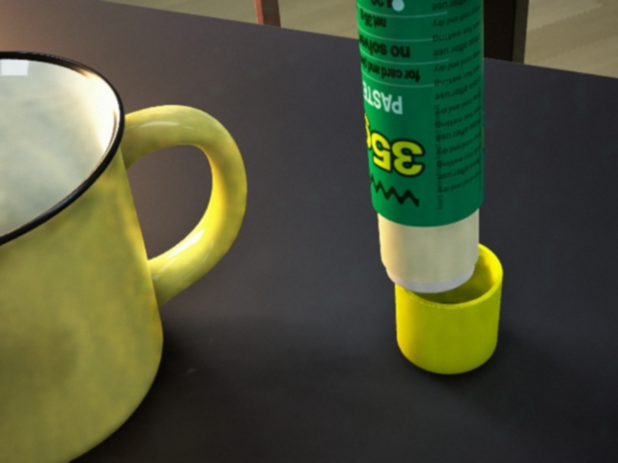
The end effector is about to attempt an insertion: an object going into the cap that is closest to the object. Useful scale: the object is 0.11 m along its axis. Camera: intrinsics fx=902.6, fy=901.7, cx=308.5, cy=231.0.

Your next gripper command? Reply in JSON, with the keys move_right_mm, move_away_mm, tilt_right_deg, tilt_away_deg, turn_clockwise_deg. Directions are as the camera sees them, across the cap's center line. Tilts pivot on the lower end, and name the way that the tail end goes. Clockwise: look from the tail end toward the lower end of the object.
{"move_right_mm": 5.1, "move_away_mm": 3.2, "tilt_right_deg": 2, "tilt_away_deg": -6, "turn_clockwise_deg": 0}
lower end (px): x=430, y=267
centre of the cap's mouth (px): x=448, y=270
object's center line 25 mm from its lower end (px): x=427, y=192
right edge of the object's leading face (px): x=474, y=267
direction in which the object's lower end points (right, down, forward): [0.11, 0.83, 0.54]
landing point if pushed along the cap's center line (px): x=430, y=277
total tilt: 6°
